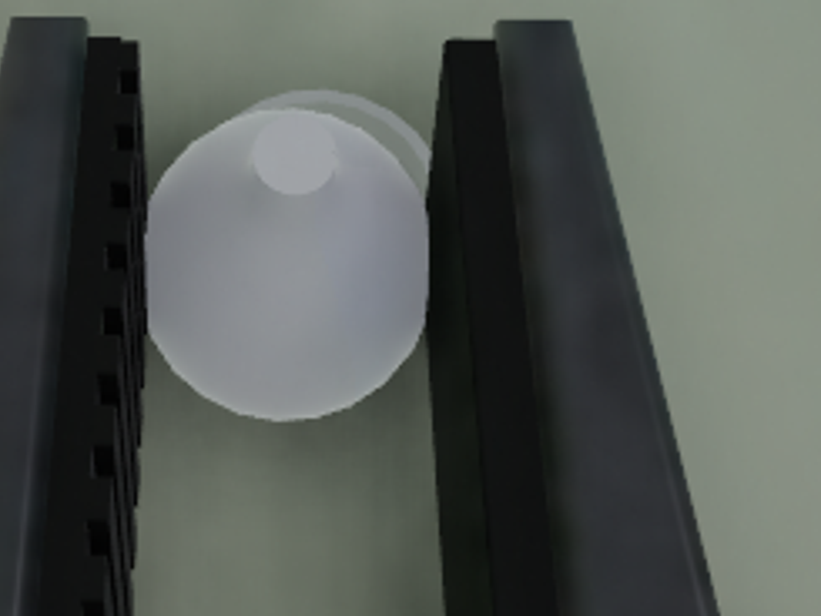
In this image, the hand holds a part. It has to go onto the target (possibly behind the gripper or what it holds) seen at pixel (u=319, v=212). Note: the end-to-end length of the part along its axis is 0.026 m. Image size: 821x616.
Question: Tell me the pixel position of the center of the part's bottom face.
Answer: (284, 278)

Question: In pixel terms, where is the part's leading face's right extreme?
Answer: (429, 304)

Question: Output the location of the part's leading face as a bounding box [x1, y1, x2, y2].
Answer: [138, 141, 430, 423]

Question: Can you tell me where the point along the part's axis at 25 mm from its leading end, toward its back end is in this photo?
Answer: (295, 160)

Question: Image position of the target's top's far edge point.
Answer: (340, 88)

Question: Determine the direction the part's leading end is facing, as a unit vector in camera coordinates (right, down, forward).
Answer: [-0.02, 0.32, 0.95]

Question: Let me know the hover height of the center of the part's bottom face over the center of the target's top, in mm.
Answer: 6.9 mm

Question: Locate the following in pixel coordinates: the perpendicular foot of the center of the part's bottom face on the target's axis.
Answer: (325, 182)

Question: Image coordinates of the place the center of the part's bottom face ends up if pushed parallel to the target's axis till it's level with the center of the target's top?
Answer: (280, 304)

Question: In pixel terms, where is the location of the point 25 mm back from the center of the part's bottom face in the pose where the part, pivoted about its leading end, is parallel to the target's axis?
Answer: (302, 160)

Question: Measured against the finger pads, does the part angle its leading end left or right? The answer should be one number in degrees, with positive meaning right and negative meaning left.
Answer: 0

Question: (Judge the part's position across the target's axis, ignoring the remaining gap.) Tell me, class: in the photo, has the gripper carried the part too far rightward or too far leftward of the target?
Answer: It has carried it too far leftward.

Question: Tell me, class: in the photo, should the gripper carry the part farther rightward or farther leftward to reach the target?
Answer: It should carry it farther rightward.

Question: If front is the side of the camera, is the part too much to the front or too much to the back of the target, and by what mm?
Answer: Too much to the front, 7.2 mm.

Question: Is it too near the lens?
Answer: Yes
